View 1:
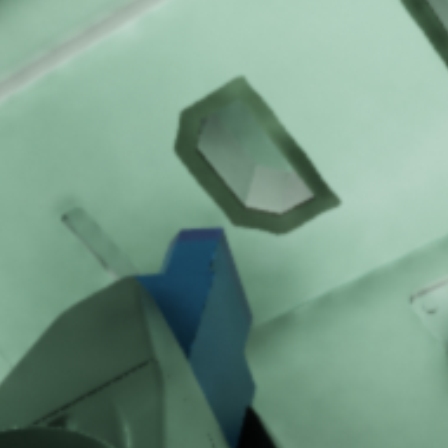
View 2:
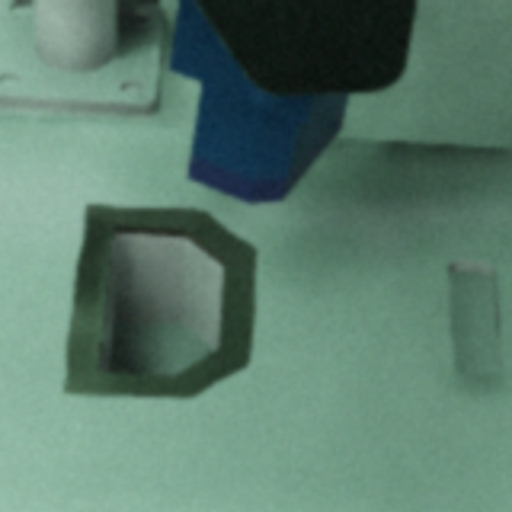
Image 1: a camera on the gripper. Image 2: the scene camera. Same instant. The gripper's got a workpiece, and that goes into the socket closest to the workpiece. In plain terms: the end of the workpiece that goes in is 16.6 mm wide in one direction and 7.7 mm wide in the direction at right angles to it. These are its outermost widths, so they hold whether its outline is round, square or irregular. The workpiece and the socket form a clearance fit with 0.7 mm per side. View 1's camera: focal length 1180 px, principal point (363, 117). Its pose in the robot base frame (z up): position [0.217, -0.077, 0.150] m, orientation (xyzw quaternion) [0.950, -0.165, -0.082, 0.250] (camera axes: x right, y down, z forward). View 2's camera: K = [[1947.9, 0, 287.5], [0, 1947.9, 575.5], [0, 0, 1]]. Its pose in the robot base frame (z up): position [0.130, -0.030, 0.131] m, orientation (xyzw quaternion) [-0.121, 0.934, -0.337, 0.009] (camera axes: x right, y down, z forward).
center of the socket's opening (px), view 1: (248, 164)
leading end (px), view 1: (210, 275)
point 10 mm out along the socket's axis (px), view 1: (236, 205)
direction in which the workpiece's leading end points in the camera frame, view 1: [0.12, -0.60, 0.79]
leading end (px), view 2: (271, 147)
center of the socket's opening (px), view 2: (164, 300)
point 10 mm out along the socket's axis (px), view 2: (165, 210)
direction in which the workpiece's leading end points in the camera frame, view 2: [-0.17, 0.68, 0.72]
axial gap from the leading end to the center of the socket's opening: 12.2 mm
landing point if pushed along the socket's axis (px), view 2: (262, 258)
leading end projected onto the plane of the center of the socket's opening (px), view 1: (226, 222)

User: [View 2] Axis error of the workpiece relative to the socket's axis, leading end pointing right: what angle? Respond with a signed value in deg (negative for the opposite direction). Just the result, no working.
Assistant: -6

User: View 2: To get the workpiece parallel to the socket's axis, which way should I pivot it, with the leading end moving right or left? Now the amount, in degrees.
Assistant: 6° right

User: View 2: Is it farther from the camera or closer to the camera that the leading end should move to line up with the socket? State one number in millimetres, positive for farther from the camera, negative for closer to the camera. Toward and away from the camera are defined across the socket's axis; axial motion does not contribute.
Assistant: -6.2

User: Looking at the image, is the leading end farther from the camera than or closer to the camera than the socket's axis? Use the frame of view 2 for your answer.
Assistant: farther

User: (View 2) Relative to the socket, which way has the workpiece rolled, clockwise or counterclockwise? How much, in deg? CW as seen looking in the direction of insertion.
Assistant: 21° clockwise

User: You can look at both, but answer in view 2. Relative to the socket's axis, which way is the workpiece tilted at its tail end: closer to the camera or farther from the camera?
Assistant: farther

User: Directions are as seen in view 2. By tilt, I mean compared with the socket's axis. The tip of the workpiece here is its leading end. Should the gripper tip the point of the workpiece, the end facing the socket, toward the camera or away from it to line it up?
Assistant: Away from it
